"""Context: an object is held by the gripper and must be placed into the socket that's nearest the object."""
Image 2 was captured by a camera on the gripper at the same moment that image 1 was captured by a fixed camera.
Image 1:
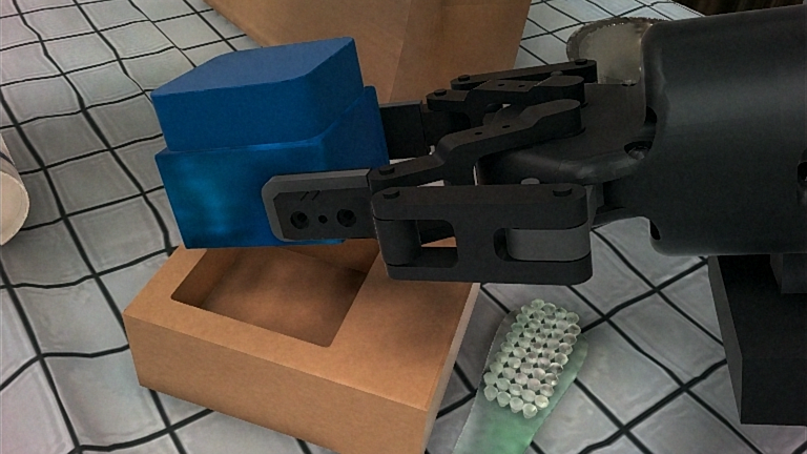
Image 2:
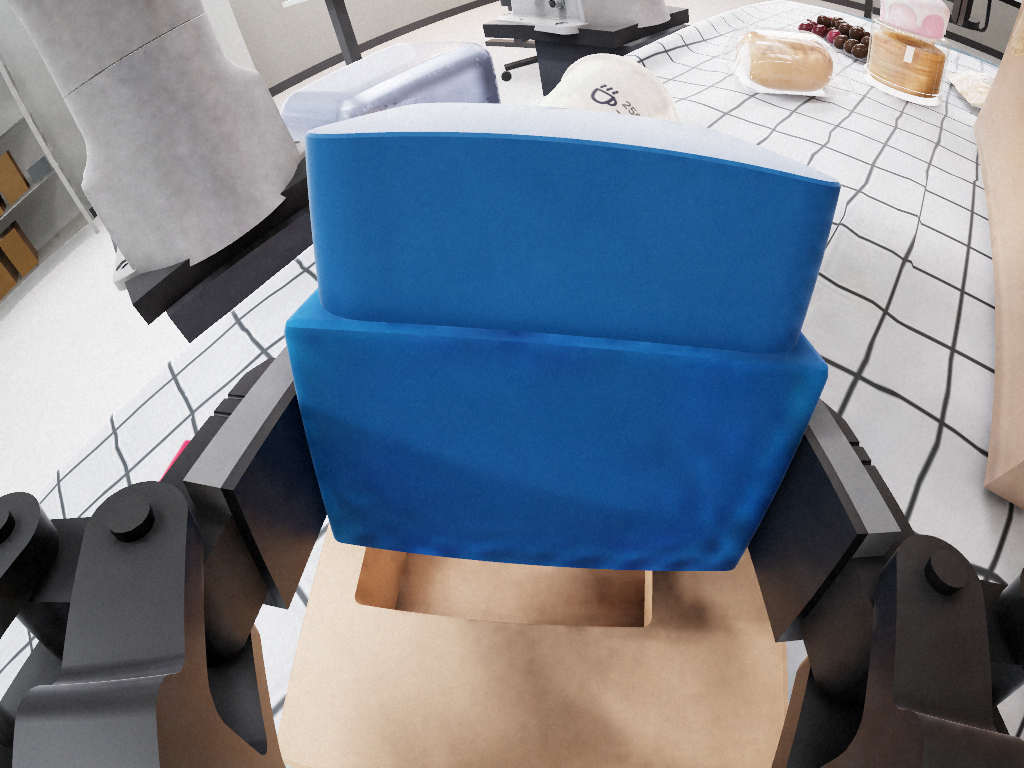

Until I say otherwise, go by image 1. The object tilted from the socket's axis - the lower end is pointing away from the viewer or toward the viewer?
Toward
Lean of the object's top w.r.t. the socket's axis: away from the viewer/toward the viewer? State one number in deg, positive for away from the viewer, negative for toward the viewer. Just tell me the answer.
17.4
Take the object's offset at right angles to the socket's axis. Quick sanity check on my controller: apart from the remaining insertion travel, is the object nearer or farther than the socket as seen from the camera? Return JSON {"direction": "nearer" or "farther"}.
{"direction": "farther"}
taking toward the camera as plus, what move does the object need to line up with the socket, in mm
+9 mm
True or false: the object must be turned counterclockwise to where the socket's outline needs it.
False
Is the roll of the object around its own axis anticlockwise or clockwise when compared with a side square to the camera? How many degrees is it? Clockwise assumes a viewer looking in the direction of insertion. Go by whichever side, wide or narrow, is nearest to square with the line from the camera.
Clockwise, 28.4°
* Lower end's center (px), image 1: (294, 207)
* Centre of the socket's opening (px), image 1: (284, 266)
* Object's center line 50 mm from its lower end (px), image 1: (261, 83)
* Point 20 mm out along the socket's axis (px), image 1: (283, 228)
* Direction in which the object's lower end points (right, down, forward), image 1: [0.17, 0.89, 0.43]
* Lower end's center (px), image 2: (542, 432)
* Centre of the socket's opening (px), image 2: (510, 484)
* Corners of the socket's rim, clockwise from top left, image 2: (411, 378), (645, 373), (651, 627), (352, 603)
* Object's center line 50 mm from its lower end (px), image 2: (568, 164)
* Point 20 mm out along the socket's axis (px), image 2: (493, 438)
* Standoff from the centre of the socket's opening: 23 mm
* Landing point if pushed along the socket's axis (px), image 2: (554, 485)
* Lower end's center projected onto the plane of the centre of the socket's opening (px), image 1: (295, 250)
